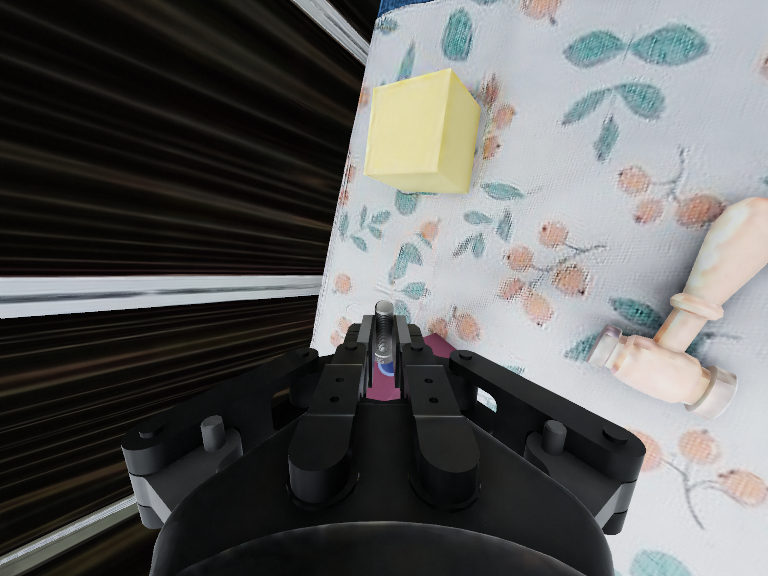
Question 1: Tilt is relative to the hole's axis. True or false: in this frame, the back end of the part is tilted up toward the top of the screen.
True
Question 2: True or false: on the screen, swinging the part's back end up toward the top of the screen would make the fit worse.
True
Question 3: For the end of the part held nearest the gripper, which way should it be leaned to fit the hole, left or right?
left
